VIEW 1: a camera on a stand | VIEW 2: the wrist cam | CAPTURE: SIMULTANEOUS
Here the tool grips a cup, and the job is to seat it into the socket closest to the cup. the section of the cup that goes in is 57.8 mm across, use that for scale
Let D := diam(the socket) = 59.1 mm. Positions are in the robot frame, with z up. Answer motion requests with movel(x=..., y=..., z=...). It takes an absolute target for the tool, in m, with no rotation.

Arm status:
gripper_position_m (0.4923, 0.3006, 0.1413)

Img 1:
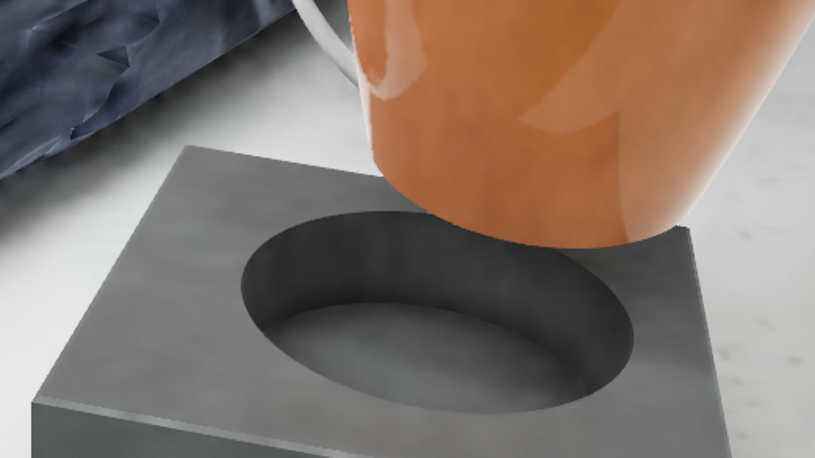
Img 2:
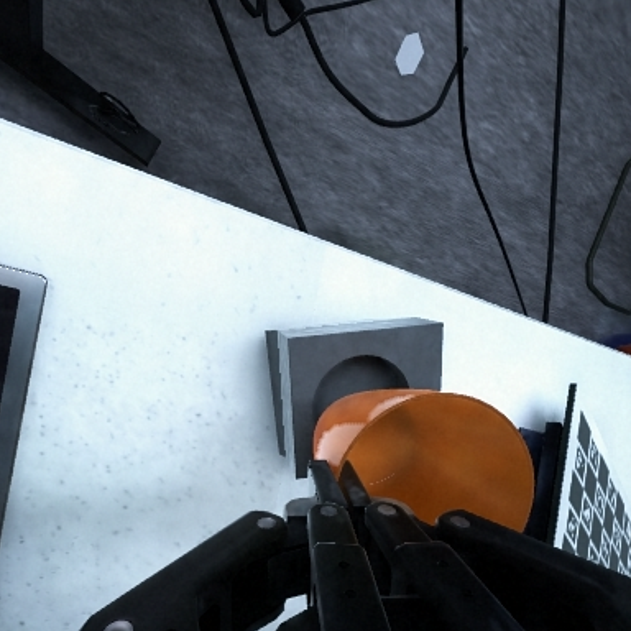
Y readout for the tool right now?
0.3006 m
